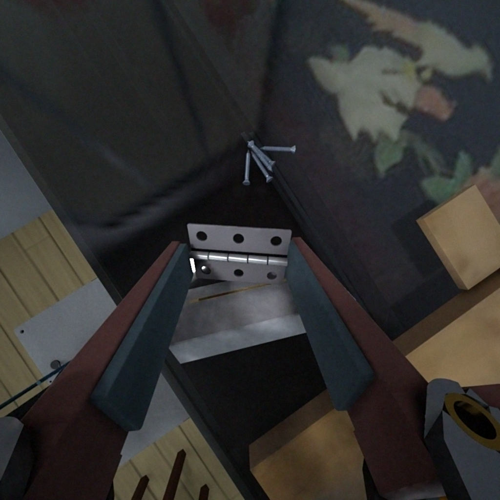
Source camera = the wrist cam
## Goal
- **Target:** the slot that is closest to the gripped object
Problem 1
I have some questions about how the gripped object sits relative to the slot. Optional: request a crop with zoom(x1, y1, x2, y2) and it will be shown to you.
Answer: zoom(160, 180, 310, 330)
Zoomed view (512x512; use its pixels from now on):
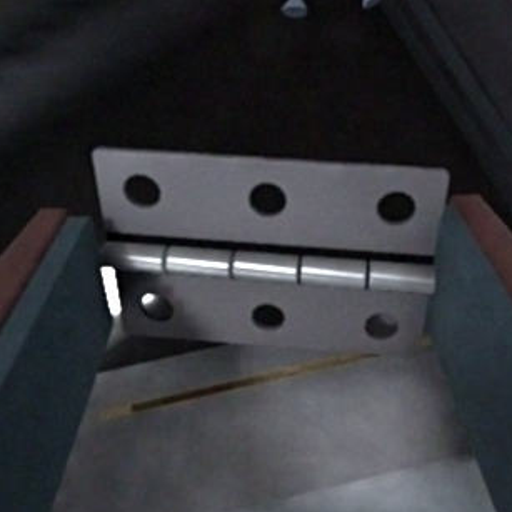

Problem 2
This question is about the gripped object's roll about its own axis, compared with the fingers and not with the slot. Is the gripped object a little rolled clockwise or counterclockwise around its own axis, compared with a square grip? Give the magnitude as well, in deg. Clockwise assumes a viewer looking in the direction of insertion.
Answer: 9 degrees clockwise

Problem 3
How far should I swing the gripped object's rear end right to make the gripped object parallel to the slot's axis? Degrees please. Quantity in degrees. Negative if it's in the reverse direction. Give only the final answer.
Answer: -11

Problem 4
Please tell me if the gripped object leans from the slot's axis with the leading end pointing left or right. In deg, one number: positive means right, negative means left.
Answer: -11

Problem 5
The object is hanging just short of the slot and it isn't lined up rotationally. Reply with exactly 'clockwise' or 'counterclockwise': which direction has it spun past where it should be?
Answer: clockwise

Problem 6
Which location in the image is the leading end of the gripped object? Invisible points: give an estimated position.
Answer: [268, 344]

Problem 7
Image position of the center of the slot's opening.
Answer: [275, 375]

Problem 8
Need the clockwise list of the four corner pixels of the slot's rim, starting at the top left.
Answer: [131, 404], [415, 338], [418, 346], [130, 413]

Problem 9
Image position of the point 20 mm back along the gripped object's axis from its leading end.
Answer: [268, 240]

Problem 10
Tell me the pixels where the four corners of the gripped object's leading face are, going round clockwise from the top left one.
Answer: [125, 329], [417, 353], [418, 358], [122, 334]

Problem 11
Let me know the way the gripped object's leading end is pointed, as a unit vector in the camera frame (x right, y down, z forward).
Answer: [-0.03, 0.86, 0.52]

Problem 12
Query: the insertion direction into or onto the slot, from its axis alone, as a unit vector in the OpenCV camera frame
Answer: [0.16, 0.84, 0.52]

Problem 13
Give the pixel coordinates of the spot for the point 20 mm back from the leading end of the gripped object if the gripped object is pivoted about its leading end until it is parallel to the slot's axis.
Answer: [242, 243]

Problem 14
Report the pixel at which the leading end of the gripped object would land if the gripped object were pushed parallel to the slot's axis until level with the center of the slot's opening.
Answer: [276, 372]
